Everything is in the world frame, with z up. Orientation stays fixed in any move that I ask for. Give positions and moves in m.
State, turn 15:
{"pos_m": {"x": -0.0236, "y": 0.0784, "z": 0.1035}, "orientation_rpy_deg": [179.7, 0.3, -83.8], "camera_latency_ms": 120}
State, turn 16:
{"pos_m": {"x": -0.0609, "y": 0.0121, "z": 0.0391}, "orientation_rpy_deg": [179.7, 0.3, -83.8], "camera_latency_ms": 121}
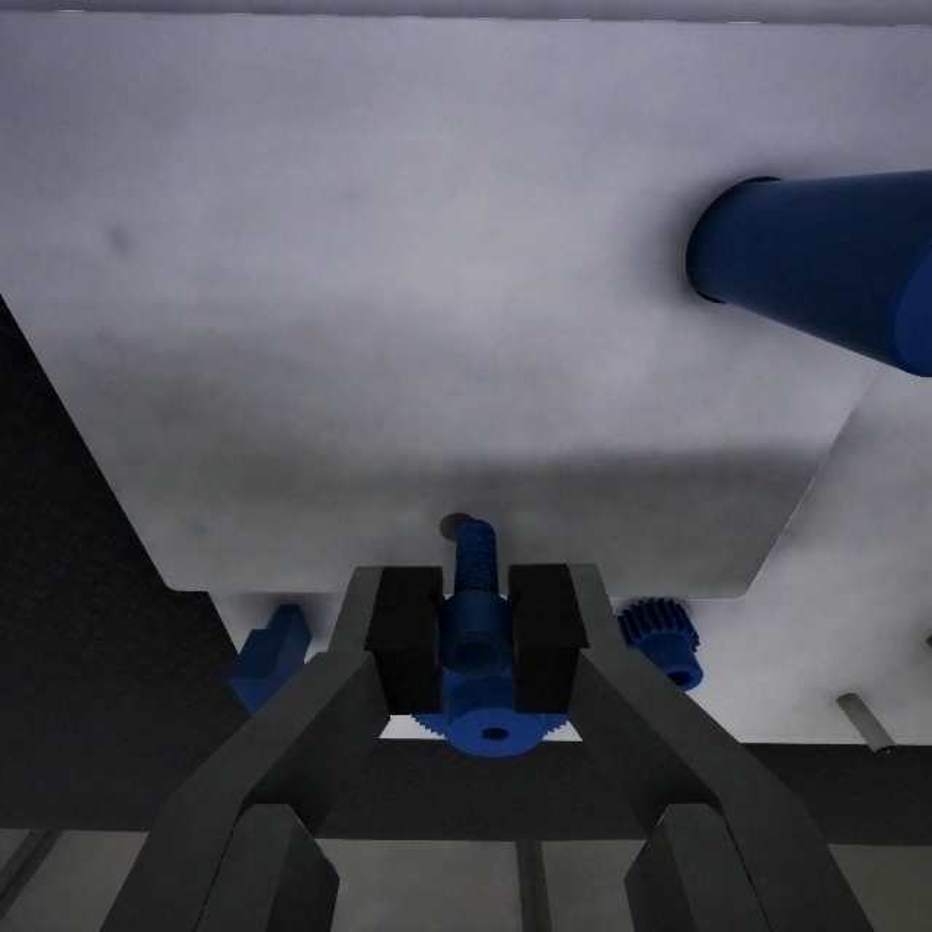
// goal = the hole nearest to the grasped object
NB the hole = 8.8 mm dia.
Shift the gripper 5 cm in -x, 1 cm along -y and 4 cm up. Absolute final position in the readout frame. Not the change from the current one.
{"x": -0.1109, "y": 0.0021, "z": 0.0791}

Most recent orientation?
[179.7, 0.3, -83.8]
